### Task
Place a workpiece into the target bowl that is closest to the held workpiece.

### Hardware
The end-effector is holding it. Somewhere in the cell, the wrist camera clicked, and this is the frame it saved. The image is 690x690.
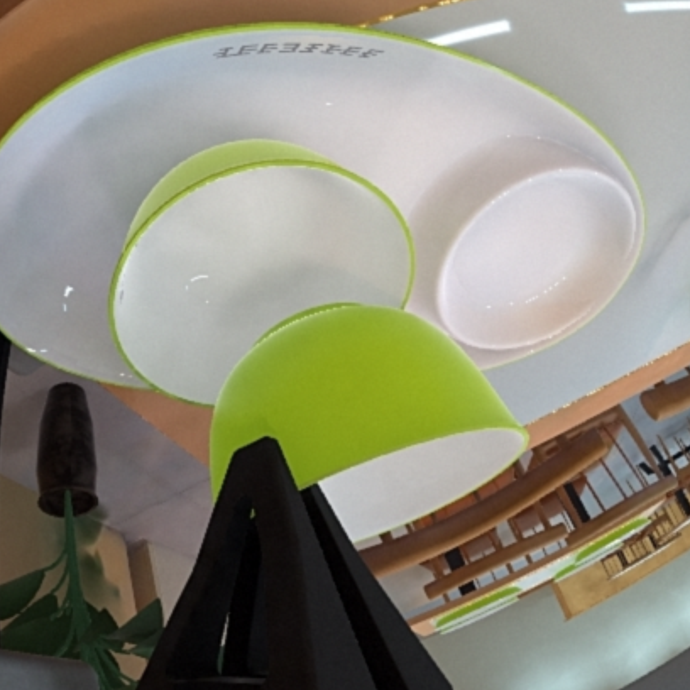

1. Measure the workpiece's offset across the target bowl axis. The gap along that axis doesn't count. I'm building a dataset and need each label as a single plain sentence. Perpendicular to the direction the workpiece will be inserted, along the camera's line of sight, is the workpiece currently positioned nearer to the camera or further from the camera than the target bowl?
It is positioned further from the camera.
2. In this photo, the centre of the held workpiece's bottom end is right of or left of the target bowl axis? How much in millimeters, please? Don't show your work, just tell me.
Right, 10.1 mm
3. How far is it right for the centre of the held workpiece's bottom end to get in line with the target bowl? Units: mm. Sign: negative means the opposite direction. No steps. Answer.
-10.1
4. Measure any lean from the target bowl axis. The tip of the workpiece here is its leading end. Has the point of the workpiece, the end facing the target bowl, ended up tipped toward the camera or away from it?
Toward the camera
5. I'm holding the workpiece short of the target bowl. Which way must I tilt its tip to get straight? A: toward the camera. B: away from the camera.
B
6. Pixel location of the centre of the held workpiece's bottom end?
[318, 353]
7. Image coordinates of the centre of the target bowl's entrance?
[269, 307]
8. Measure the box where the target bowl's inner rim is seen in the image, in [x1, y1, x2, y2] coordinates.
[114, 168, 409, 405]
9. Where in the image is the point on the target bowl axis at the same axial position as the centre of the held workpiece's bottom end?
[273, 316]
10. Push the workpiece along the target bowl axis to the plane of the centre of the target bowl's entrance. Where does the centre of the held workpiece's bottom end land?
[314, 344]
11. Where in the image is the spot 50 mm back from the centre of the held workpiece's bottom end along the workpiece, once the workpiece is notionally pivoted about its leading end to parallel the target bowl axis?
[362, 457]
